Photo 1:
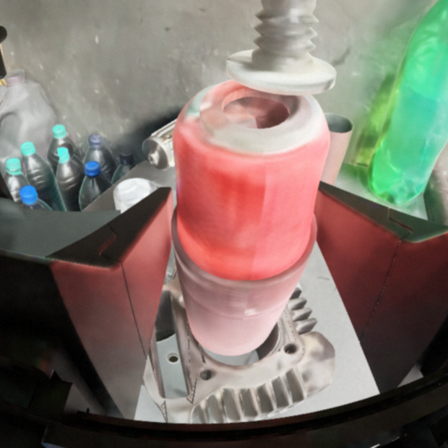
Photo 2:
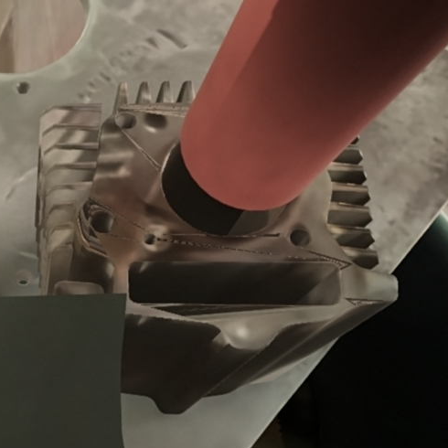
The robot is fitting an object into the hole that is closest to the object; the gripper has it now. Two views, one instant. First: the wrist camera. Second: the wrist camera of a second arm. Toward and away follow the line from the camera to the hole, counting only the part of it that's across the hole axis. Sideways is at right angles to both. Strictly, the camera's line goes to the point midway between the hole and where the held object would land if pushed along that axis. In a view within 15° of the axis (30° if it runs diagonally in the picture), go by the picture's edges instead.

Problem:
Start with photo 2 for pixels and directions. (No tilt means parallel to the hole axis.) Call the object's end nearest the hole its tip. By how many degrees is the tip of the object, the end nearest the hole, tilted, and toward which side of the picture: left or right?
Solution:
6° to the left

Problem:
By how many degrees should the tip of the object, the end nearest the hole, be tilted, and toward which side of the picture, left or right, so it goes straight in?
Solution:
6° to the right

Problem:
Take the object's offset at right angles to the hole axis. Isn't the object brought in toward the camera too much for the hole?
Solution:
Yes

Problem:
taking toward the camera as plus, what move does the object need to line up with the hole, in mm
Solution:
-5.6 mm

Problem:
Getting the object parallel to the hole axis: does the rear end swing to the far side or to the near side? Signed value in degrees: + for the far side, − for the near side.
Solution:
+1

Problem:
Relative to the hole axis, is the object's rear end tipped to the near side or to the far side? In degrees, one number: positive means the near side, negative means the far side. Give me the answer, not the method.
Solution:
+1

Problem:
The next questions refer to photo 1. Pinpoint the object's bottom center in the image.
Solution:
(231, 317)

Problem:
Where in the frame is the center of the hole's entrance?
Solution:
(238, 330)

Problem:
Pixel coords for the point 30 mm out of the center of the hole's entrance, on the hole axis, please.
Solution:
(244, 309)

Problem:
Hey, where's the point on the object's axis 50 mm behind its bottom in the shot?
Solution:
(236, 281)

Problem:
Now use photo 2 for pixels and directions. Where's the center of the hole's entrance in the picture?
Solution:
(226, 179)

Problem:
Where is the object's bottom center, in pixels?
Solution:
(248, 146)

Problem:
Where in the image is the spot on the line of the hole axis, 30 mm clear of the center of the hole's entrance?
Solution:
(274, 94)

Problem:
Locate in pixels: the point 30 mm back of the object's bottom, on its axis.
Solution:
(321, 44)

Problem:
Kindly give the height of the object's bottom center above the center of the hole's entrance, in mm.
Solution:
18.1 mm

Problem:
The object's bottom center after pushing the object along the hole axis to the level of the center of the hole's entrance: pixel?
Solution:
(222, 191)

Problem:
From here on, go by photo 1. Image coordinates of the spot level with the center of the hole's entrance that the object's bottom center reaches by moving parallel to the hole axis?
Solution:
(228, 329)

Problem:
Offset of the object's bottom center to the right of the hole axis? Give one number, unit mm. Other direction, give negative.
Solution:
-5.6

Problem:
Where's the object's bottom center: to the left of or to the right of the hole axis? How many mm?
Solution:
Left, 5.6 mm

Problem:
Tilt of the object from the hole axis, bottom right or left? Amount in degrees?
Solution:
Right, 1°
